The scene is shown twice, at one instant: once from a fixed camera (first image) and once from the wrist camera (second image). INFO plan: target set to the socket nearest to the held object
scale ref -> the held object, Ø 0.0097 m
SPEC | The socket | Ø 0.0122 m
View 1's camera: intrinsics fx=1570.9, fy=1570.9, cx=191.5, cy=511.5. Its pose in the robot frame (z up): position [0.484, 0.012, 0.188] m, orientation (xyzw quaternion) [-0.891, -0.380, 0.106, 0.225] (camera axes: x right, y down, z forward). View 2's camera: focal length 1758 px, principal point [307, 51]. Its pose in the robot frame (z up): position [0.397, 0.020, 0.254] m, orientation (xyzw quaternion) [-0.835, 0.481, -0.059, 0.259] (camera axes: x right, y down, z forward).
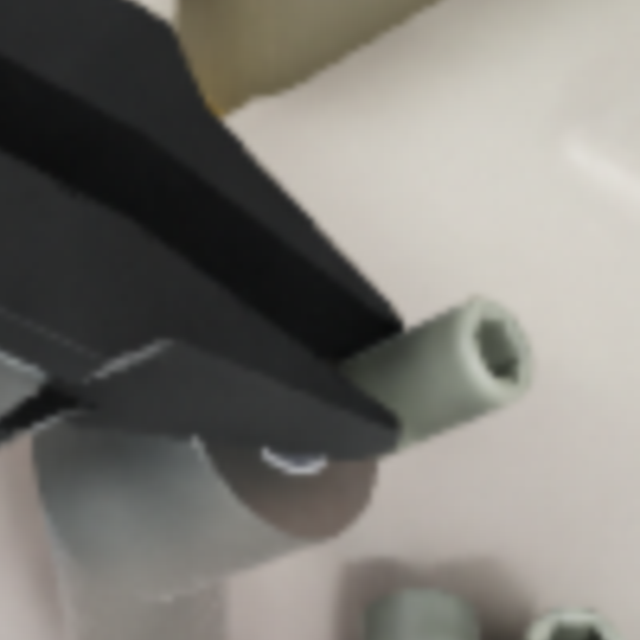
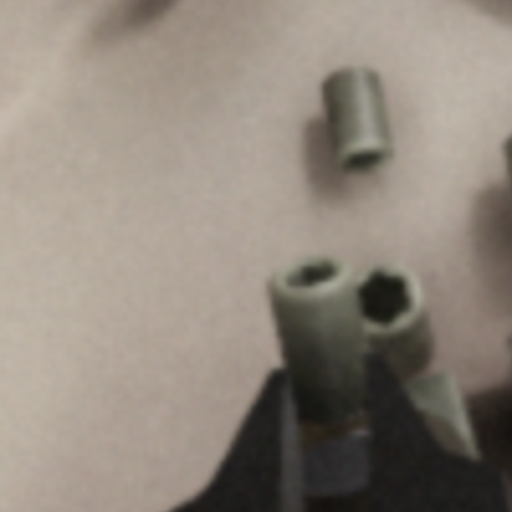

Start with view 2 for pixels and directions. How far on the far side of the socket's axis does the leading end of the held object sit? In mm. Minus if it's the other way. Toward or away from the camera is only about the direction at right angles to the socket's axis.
+5.5
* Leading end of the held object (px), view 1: [362, 411]
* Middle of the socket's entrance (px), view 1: [285, 405]
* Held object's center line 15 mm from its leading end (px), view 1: [486, 353]
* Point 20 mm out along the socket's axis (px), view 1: [454, 327]
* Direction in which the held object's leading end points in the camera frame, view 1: [-0.64, 0.29, 0.71]
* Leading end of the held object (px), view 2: [335, 404]
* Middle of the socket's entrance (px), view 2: [347, 463]
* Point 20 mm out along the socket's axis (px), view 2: [311, 300]
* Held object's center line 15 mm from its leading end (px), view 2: [311, 285]
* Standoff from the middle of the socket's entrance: 4.6 mm
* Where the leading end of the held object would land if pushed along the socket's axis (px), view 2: [343, 440]
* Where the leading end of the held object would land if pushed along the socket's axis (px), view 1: [326, 427]
